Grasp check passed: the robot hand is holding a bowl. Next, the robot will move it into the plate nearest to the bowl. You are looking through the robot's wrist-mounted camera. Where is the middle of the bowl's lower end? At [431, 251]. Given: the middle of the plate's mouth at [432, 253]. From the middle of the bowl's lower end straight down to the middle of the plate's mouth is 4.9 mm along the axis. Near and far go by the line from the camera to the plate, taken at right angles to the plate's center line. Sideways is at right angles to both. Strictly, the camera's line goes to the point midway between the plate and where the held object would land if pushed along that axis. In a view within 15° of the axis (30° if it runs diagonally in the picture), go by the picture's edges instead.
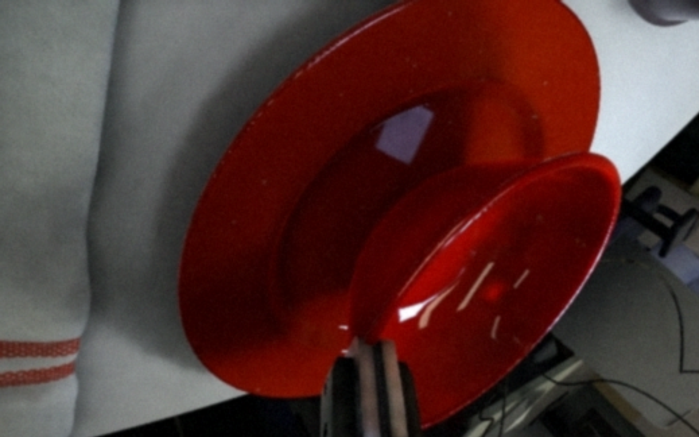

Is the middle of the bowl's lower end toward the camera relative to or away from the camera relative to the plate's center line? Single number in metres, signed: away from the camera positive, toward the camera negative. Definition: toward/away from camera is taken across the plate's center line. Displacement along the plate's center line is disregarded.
-0.0099
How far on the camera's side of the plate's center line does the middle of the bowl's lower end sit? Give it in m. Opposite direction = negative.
+0.0099
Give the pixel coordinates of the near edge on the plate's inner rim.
[293, 101]
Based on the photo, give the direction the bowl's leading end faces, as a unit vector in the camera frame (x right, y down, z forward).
[-0.61, -0.59, 0.53]
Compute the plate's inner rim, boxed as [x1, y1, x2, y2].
[195, 8, 589, 392]
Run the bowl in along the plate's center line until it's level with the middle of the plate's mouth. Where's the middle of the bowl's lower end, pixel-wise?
[426, 246]
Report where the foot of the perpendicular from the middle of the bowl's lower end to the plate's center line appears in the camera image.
[437, 258]
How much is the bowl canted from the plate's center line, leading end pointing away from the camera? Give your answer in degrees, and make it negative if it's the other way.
+3.7
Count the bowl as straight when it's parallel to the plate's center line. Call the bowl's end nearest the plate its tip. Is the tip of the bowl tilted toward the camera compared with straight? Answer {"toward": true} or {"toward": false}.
{"toward": false}
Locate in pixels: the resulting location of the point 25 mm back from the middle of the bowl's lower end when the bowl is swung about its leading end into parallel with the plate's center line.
[459, 282]
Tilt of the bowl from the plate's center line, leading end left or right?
left
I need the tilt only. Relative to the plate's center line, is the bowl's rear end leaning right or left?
right
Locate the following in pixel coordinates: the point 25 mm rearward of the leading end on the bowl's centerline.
[461, 279]
